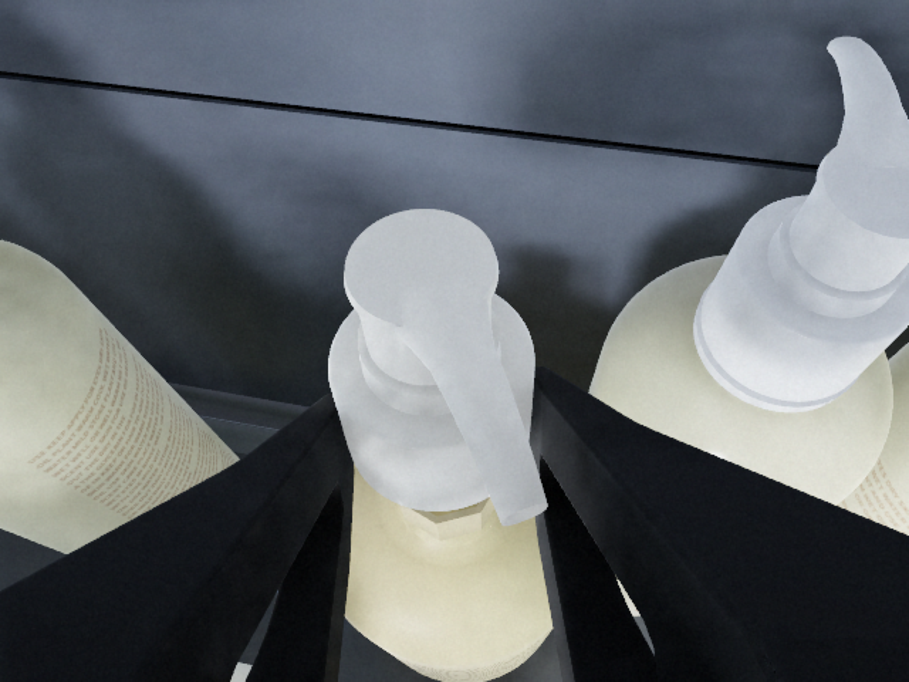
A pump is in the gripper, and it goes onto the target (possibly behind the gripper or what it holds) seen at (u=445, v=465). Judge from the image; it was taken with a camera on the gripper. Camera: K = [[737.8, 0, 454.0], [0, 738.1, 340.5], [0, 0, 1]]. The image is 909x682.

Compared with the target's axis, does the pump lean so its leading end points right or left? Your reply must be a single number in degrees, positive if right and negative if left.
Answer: -1
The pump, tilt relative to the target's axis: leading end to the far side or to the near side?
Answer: near side
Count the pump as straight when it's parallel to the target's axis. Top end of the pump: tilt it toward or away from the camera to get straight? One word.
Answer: toward
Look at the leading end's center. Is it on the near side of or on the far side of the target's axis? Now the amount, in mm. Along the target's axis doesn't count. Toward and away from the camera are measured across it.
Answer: near side, 4.7 mm
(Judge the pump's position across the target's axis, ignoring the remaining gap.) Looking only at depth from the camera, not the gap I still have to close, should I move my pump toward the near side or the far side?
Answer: Toward the far side.
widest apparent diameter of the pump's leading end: 183 px
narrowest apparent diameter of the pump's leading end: 163 px
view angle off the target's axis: 18°
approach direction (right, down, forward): [0.04, 0.46, 0.89]
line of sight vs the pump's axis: 28°
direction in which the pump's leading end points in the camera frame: [0.04, 0.56, 0.83]
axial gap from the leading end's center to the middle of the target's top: 36.5 mm
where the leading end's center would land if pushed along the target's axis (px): (449, 487)
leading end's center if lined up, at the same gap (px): (433, 397)
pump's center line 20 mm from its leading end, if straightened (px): (429, 371)
